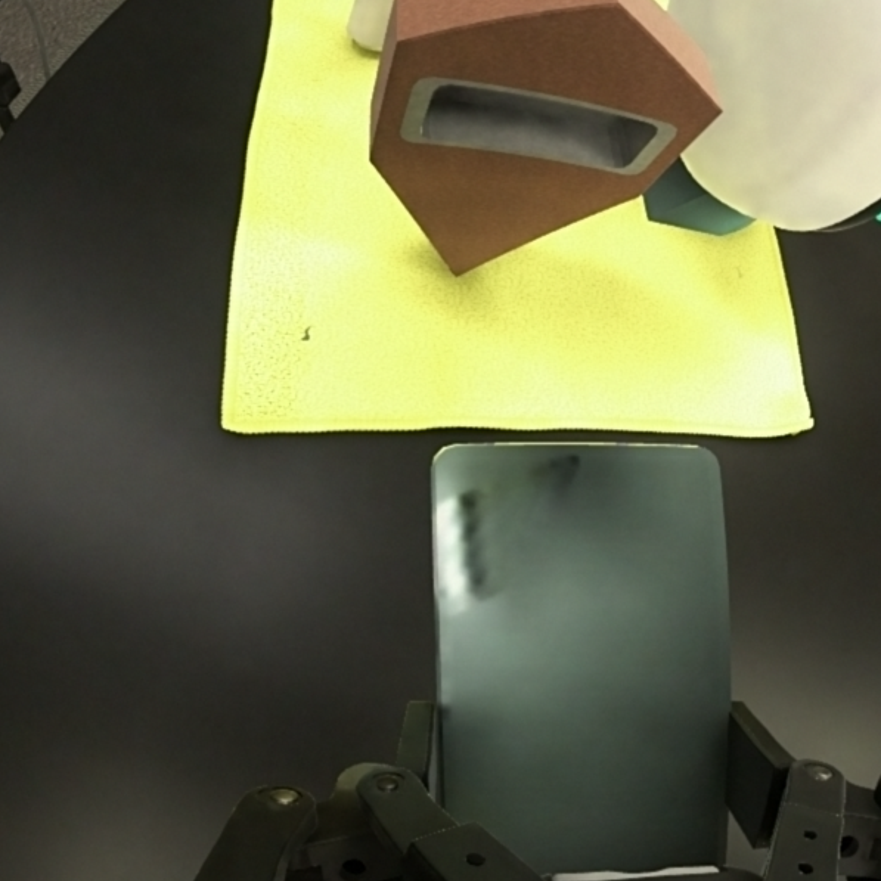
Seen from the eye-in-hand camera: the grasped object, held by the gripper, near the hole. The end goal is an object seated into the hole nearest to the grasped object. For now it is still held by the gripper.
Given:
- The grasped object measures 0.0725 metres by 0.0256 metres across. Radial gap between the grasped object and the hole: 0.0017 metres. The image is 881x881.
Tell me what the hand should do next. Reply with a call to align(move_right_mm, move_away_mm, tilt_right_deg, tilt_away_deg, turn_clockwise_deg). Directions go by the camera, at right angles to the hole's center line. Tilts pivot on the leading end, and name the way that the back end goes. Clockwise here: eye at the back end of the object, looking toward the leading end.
align(0.0, 12.7, 0, 4, 14)

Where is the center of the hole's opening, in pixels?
x=541, y=127

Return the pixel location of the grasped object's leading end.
x=573, y=452

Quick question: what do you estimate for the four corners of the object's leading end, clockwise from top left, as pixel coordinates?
x=439, y=441, x=713, y=442, x=682, y=465, x=442, y=466

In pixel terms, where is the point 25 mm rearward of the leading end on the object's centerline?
x=578, y=548

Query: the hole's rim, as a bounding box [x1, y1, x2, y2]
[417, 82, 663, 170]

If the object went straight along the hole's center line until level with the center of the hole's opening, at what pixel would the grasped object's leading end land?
x=537, y=103
